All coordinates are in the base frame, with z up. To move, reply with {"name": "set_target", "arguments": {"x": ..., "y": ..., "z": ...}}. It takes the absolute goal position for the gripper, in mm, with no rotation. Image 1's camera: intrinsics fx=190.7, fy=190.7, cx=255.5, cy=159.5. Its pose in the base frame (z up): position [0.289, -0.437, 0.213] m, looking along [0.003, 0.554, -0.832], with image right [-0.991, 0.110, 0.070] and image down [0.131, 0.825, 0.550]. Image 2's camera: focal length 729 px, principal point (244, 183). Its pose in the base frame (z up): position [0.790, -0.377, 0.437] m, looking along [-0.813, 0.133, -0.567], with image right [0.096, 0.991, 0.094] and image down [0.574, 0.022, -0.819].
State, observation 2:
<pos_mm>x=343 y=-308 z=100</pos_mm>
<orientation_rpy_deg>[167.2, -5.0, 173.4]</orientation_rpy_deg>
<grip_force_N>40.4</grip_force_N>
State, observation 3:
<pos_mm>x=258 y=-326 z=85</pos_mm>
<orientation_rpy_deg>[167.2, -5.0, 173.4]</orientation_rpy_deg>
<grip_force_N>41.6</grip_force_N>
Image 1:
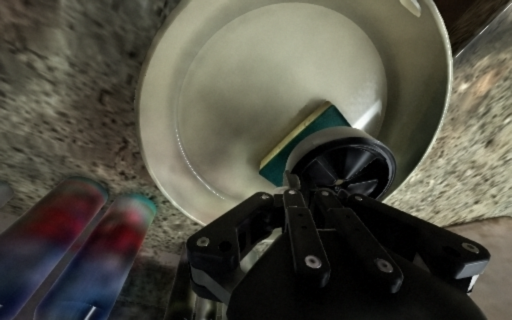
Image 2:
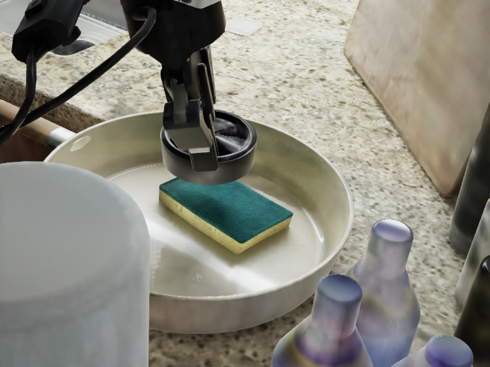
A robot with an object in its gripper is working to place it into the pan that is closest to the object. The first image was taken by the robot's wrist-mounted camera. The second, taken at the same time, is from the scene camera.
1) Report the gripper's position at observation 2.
x=343 y=-308 z=100
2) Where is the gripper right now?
x=258 y=-326 z=85
